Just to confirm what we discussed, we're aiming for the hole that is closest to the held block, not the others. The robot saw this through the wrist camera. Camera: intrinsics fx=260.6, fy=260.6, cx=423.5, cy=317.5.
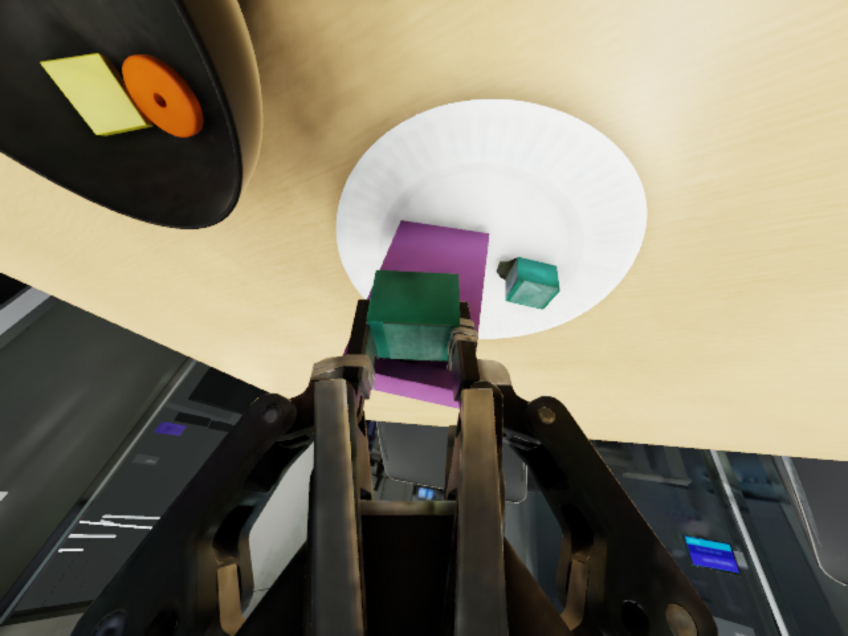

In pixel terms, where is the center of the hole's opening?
[414, 337]
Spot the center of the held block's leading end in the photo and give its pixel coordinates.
[414, 337]
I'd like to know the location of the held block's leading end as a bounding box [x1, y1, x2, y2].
[377, 314, 449, 363]
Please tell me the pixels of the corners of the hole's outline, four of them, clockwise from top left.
[387, 308], [455, 321], [446, 371], [369, 355]
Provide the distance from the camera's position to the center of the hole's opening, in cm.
14.7 cm
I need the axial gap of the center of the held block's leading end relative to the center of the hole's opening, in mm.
3 mm
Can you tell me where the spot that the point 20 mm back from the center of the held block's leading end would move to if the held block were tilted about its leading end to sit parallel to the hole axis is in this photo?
[414, 316]
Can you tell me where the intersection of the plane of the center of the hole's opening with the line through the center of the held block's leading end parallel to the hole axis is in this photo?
[414, 340]
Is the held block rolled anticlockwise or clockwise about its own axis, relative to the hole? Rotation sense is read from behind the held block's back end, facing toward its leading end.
Anticlockwise
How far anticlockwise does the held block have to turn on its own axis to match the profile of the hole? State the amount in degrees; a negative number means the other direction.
-9.9
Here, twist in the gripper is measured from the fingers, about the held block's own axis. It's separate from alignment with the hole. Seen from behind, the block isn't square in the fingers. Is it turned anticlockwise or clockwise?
clockwise
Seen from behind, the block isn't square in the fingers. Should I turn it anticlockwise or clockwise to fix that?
anticlockwise
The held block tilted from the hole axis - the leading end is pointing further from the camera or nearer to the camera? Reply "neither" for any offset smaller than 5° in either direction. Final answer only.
neither
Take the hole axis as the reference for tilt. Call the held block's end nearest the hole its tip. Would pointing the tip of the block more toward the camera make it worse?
No
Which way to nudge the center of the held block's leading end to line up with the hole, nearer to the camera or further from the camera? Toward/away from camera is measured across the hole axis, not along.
Further
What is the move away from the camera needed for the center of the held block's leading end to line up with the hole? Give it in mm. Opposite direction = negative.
2
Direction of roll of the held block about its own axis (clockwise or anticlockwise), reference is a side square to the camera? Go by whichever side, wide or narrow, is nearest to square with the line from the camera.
Clockwise
